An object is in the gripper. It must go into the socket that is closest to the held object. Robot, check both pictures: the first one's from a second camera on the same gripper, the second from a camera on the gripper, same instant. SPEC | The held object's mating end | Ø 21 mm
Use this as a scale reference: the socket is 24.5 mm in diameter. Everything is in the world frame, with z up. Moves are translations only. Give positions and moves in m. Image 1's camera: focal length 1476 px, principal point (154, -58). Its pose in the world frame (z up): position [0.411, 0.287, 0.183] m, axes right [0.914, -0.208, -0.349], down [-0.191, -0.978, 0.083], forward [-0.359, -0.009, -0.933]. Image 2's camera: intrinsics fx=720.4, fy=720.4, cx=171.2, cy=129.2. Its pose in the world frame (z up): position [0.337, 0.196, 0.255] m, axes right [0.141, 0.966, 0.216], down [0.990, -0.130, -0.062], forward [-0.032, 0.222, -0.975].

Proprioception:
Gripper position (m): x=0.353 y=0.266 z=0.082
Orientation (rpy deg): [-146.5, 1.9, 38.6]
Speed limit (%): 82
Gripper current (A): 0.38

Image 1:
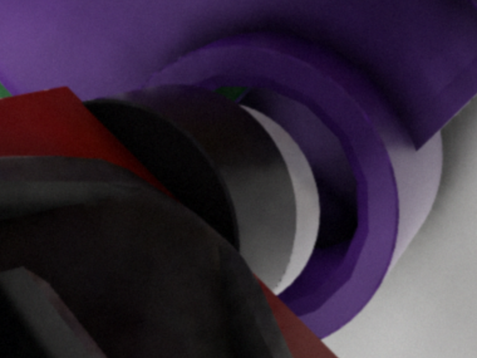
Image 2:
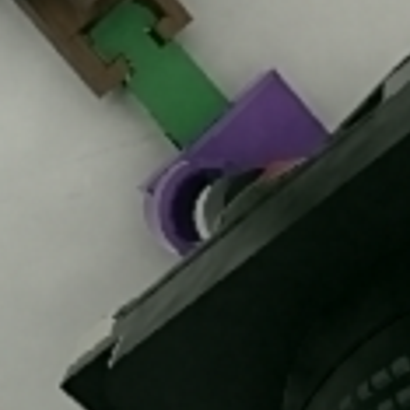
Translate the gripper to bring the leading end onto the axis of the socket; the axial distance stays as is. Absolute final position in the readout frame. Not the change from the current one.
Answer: x=0.352 y=0.264 z=0.082
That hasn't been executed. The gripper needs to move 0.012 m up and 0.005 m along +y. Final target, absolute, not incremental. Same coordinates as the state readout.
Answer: x=0.353 y=0.271 z=0.094
